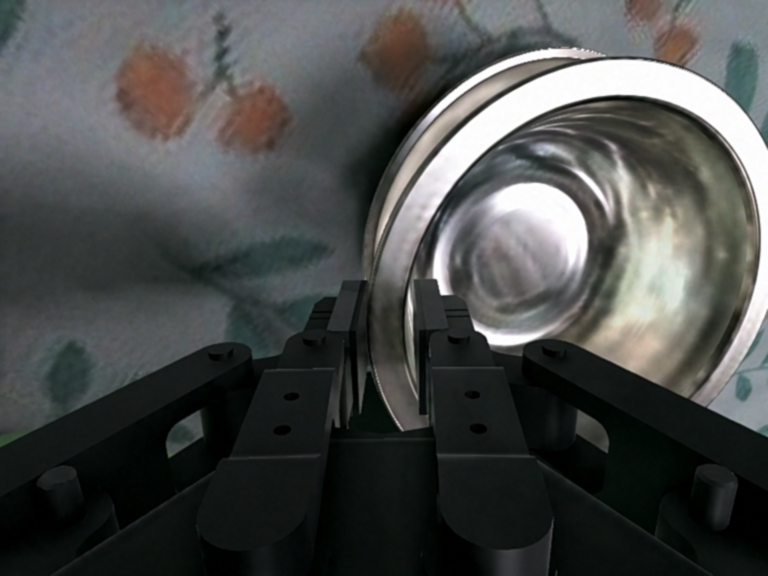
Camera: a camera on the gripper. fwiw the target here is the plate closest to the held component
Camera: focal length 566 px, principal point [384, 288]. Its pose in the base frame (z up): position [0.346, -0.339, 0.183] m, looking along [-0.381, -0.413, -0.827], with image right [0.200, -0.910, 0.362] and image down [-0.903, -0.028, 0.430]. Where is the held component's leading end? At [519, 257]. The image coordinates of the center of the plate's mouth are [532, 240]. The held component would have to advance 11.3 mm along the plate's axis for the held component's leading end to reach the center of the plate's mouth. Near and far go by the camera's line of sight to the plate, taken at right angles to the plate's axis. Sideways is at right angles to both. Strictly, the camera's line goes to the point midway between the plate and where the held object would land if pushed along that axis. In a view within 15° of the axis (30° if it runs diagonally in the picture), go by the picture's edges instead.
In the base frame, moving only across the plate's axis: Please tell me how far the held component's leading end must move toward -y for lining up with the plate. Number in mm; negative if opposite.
13.2
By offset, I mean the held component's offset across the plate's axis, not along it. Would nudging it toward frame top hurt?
No
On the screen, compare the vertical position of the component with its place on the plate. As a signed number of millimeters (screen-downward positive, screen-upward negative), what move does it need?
-8.0 mm
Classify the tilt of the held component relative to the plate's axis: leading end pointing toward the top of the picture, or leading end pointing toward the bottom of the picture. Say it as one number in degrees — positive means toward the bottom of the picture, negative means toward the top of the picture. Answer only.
1
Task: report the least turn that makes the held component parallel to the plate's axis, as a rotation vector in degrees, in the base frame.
[8, -5, 0]
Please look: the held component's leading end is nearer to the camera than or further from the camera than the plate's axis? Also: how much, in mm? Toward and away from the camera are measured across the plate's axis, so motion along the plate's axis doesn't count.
nearer, 10.9 mm
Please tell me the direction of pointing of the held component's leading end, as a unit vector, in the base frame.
[-0.09, -0.14, -0.99]
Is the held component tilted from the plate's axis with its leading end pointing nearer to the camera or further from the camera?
further
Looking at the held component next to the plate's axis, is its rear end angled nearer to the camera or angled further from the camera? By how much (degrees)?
nearer, 9°
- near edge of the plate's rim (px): [407, 156]
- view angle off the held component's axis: 33°
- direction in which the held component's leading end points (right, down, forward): [-0.25, -0.34, 0.91]
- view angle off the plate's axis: 42°
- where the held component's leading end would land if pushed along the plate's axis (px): [502, 246]
